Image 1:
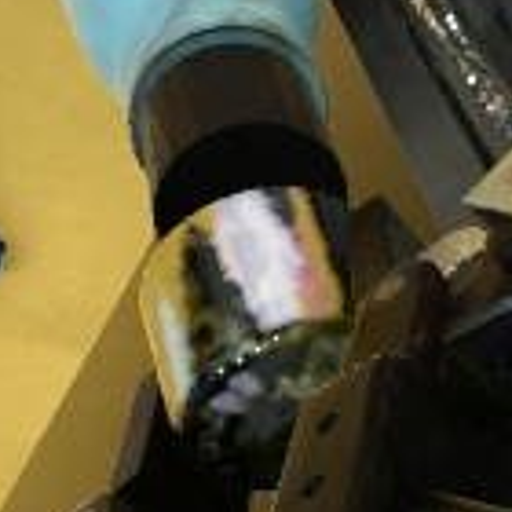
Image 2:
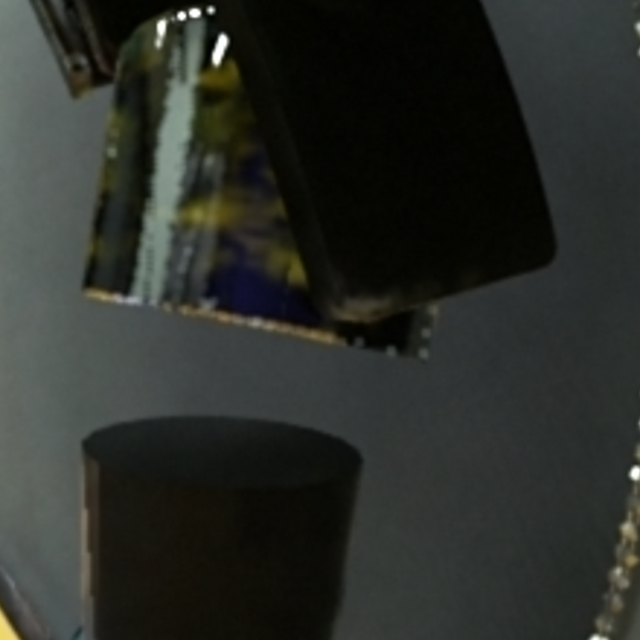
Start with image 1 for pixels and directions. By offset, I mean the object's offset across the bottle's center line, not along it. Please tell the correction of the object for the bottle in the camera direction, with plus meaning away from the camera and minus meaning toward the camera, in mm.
-3.9 mm
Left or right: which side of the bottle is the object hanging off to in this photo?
left
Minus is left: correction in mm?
1.9 mm
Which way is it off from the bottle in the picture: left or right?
Left
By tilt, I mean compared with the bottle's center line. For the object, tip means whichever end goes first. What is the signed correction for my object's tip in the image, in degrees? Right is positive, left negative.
4°
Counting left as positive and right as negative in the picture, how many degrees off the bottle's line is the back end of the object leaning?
-4°
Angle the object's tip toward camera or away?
away
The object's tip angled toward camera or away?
toward
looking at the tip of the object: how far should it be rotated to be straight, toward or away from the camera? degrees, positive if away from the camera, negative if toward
+8°
